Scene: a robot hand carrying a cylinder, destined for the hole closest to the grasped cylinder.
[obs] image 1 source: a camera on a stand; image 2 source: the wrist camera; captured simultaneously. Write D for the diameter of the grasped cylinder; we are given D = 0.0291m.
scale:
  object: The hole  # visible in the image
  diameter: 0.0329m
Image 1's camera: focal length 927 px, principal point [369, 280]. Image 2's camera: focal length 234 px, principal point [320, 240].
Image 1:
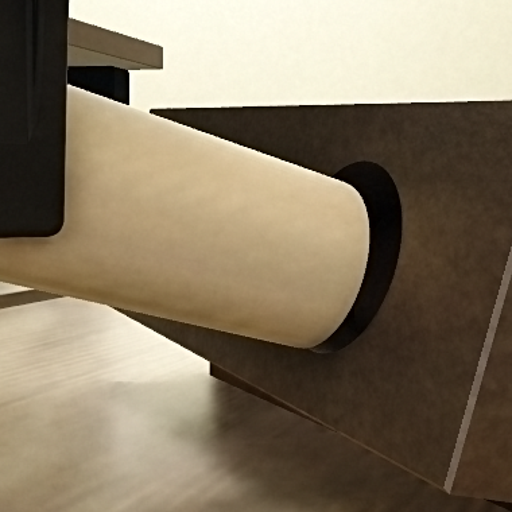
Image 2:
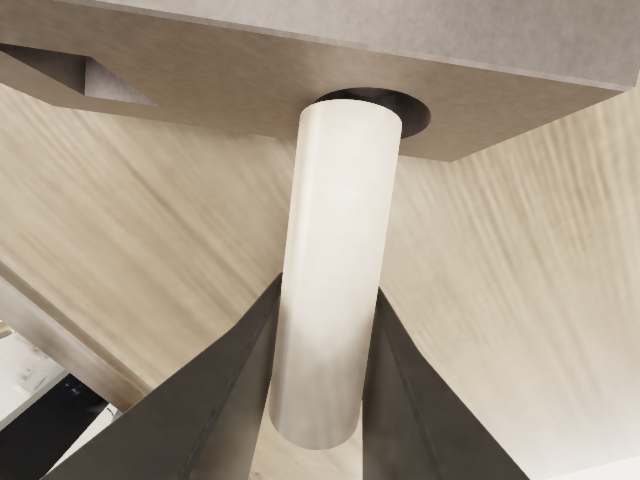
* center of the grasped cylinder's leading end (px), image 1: [318, 264]
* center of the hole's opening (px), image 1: [339, 256]
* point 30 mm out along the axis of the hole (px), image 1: [175, 206]
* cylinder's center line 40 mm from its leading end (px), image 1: [91, 199]
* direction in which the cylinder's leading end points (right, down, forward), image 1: [0.79, 0.23, 0.56]
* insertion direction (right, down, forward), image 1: [0.80, 0.23, 0.56]
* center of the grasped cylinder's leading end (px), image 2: [349, 125]
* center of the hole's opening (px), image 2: [367, 120]
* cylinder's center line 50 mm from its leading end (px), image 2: [328, 291]
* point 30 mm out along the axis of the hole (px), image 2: [352, 226]
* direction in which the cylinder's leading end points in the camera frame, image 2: [0.12, -0.99, -0.09]
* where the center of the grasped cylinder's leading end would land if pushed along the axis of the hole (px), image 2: [350, 121]
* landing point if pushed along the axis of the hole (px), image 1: [322, 265]

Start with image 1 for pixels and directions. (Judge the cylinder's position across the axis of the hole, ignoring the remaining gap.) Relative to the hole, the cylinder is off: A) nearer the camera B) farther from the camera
B

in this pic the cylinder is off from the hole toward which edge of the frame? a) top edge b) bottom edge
b

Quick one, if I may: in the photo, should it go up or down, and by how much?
Up, 2.4 mm

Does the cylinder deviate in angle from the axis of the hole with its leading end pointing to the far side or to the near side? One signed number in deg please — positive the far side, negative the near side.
0
